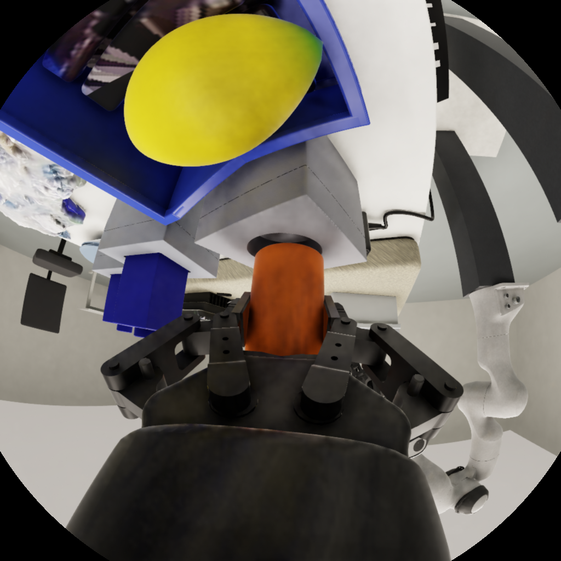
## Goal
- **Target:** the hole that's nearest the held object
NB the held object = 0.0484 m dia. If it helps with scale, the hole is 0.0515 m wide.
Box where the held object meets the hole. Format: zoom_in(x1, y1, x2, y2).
zoom_in(190, 190, 370, 370)
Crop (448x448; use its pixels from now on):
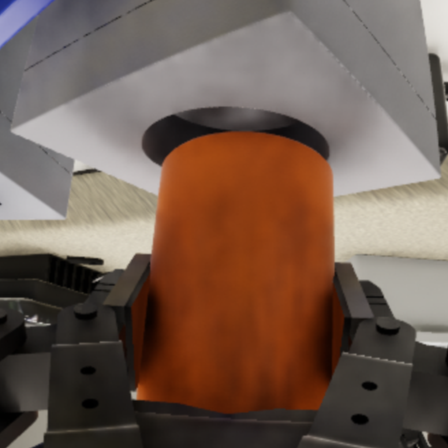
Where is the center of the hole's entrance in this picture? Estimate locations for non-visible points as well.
(235, 152)
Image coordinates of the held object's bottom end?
(247, 176)
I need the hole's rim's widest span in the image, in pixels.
187
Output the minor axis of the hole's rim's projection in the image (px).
78
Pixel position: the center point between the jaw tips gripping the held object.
(241, 297)
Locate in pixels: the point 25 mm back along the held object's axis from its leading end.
(242, 260)
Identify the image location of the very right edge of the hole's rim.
(328, 157)
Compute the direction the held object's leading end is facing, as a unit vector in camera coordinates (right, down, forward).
[0.06, -0.92, 0.39]
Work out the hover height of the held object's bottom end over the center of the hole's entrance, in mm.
6
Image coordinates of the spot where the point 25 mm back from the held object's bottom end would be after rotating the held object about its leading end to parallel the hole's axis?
(242, 262)
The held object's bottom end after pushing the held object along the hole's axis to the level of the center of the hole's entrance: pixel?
(248, 157)
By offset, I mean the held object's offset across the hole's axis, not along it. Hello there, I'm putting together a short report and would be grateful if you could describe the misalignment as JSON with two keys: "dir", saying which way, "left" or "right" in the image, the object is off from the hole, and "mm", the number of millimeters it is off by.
{"dir": "right", "mm": 4}
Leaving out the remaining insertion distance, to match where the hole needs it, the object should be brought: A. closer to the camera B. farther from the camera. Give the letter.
A
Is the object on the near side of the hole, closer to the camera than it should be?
No
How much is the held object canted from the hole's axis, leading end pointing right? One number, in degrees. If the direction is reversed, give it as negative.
0
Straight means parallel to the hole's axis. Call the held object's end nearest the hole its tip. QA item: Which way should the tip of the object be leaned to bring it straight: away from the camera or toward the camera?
The tip should be leaned 6° toward the camera.
